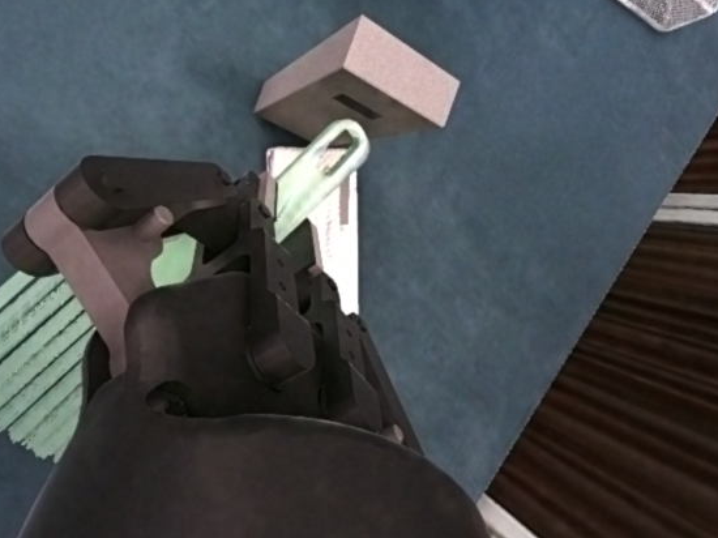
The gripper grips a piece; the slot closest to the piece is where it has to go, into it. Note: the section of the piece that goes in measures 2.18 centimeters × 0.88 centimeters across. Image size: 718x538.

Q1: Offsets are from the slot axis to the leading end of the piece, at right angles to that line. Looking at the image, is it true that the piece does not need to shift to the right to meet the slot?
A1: Yes
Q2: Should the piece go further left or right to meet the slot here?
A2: left
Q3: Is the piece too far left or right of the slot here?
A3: right
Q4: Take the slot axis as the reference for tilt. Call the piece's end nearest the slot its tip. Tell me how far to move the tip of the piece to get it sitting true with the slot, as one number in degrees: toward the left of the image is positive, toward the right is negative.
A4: 25.9°
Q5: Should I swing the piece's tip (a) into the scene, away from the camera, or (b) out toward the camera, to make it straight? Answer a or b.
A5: b
